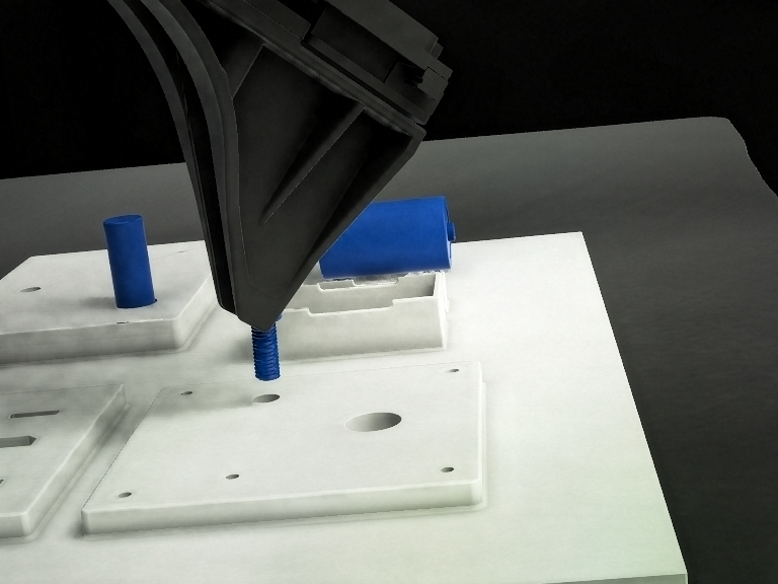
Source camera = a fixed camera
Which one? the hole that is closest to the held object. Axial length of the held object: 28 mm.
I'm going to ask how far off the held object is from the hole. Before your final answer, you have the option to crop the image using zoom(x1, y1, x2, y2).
zoom(210, 290, 330, 410)
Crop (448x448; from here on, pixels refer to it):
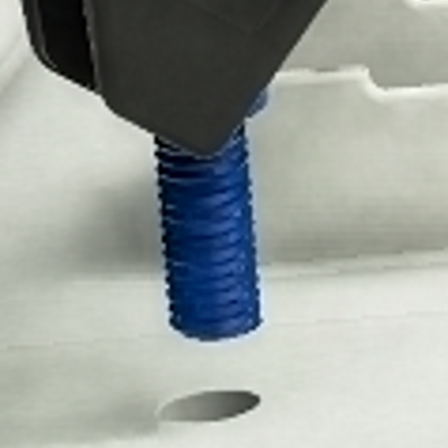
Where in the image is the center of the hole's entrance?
(208, 405)
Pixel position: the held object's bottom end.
(215, 323)
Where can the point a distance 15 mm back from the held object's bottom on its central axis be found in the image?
(202, 162)
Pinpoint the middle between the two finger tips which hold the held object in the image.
(120, 108)
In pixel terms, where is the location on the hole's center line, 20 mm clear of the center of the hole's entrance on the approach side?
(179, 186)
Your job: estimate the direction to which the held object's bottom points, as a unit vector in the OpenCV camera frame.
[0.05, 0.94, 0.34]
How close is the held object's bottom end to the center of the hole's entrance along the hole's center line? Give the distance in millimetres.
8.8 mm
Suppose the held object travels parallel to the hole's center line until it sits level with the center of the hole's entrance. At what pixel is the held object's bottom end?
(228, 420)
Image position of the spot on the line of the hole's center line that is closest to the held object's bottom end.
(196, 309)
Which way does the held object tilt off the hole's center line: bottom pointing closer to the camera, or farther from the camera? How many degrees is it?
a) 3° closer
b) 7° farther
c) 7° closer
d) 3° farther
b
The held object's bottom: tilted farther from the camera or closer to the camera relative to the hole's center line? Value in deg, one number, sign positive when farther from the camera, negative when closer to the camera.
7
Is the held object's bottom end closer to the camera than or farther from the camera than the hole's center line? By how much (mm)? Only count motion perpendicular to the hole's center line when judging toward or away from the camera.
closer, 5.1 mm
